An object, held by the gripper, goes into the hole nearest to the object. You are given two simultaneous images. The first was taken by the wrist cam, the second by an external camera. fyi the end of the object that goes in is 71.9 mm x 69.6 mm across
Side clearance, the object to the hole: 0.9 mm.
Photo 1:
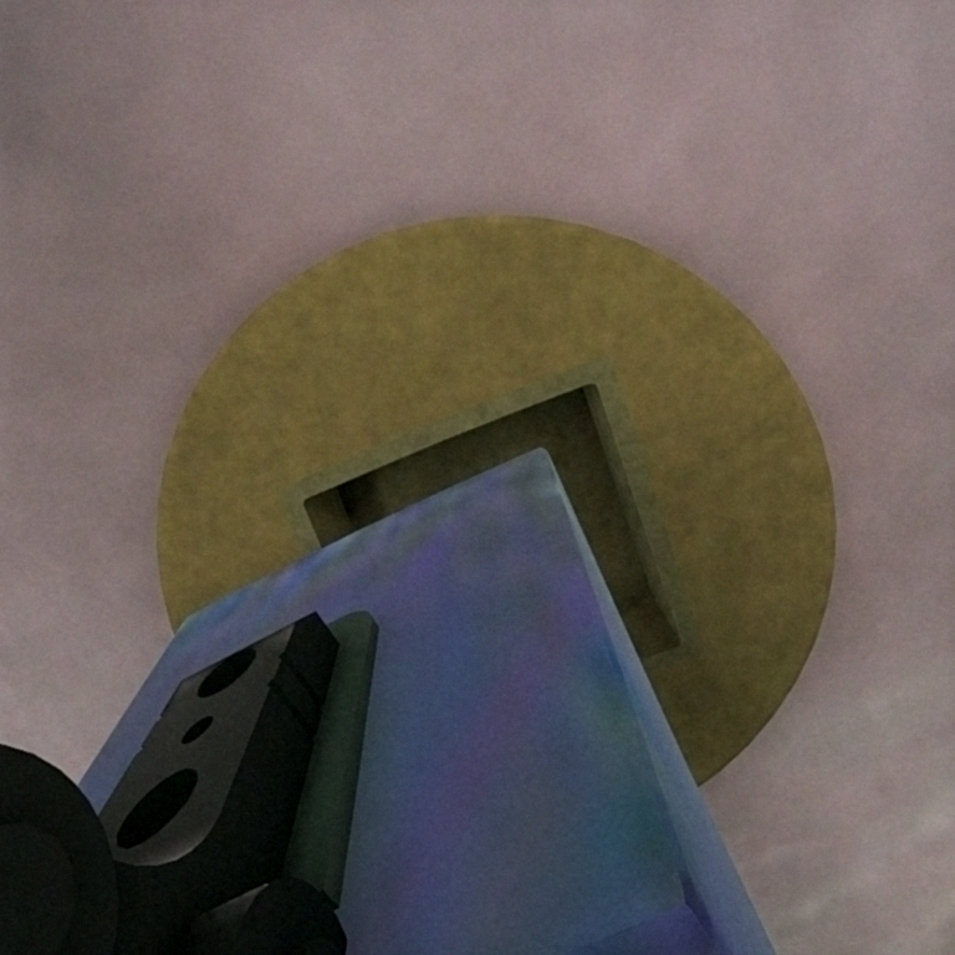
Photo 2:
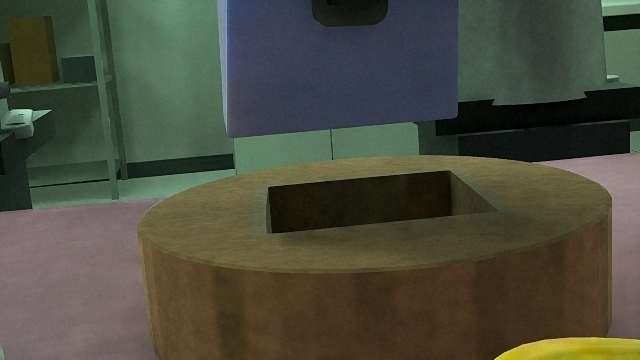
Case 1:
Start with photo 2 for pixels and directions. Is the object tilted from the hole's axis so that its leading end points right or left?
left
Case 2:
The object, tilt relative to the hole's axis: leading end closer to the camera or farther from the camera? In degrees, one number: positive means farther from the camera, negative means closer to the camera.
5
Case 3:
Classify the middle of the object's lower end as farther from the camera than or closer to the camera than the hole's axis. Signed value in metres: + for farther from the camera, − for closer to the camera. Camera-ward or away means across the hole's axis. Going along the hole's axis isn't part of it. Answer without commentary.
-0.0031
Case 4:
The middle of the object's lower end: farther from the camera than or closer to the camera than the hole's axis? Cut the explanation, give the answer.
closer
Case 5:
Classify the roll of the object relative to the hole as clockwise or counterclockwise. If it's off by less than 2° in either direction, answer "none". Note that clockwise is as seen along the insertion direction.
counterclockwise
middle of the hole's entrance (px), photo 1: (494, 577)
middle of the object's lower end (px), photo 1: (439, 680)
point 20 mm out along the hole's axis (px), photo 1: (496, 617)
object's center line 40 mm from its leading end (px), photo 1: (434, 881)
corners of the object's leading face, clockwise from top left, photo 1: (170, 611), (543, 442), (676, 741), (358, 865)
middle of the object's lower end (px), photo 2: (328, 106)
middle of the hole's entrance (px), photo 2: (369, 198)
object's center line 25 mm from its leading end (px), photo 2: (325, 32)
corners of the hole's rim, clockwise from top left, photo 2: (263, 186), (449, 170), (501, 212), (266, 234)
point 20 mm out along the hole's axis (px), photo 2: (366, 142)
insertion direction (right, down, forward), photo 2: [0.07, 0.98, 0.21]
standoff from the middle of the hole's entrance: 0.0336 m
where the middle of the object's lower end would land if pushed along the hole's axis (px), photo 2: (334, 202)
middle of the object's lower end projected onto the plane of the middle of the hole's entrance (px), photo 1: (448, 601)
